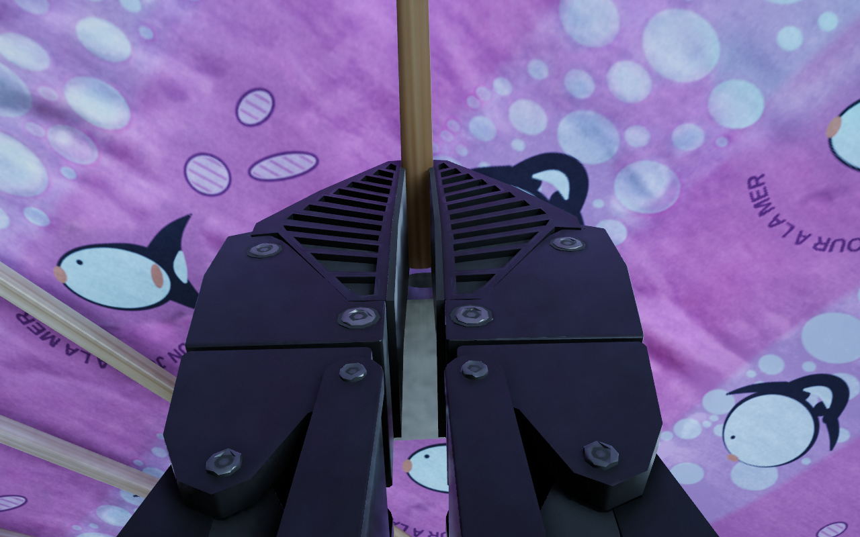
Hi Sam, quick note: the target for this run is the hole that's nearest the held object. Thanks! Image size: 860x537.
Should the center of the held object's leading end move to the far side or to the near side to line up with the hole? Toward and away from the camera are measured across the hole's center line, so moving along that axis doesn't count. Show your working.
Leading end at (420, 266), hole at (427, 280)
Gap along the axis ≈ 3.0 mm
Pushed straight in, it lands at (420, 276)
Its miss has a component of 3.2 px to the far side
Scale that way ≈ 1.88 px/mm
Offset = 3.2 / 1.88 = 1.7 mm
=> near side
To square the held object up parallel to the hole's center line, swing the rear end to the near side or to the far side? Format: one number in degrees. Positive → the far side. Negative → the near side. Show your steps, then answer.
If it were straight, the held object would be seen about 63° from end-on
It's seen about 64° from end-on
Its rear end leans 64 - 63 = 1° to the far side, so its leading end points to the near side
=> -1
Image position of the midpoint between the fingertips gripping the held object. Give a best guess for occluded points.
(418, 215)
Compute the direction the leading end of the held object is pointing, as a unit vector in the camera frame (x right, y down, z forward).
[0.02, 0.90, 0.44]
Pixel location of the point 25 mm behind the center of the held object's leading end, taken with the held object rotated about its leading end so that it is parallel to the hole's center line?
(417, 169)
